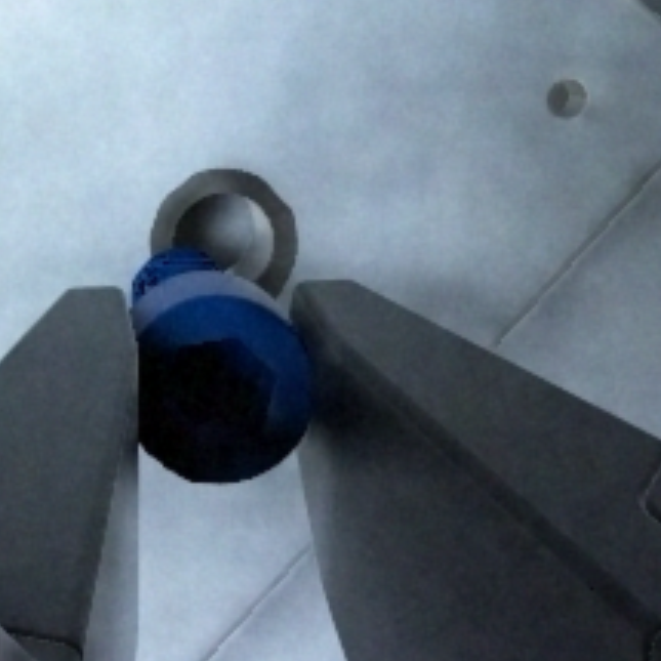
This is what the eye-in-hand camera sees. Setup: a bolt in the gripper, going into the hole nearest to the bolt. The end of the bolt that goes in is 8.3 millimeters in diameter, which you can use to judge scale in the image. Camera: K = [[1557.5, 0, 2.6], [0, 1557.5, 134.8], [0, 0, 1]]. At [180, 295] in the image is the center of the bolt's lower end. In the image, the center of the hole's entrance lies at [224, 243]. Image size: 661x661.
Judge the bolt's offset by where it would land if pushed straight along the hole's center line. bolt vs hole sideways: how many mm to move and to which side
4 mm, right
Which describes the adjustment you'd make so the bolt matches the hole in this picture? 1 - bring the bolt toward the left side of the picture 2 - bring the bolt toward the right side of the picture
2
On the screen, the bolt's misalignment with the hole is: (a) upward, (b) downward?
(b) downward
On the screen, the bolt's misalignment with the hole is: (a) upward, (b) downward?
(b) downward
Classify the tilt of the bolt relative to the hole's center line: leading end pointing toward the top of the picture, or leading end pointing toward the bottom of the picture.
Up
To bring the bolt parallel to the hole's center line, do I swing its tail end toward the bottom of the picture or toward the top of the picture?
Up
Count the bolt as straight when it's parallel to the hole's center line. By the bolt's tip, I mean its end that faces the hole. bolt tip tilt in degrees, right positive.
3
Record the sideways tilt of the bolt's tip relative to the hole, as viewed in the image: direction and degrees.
Right, 3°
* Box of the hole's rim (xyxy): [173, 192, 274, 294]
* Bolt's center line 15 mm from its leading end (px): [198, 339]
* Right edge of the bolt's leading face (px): [230, 295]
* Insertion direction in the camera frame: [-0.03, -0.08, 1.00]
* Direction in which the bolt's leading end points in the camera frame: [0.02, -0.12, 0.99]
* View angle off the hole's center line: 13°
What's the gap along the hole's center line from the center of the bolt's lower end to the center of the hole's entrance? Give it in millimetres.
Hard to tell from nearly end-on: roughly 0 to 9 mm. A side view would settle it.
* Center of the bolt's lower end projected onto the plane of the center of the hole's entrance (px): [173, 286]
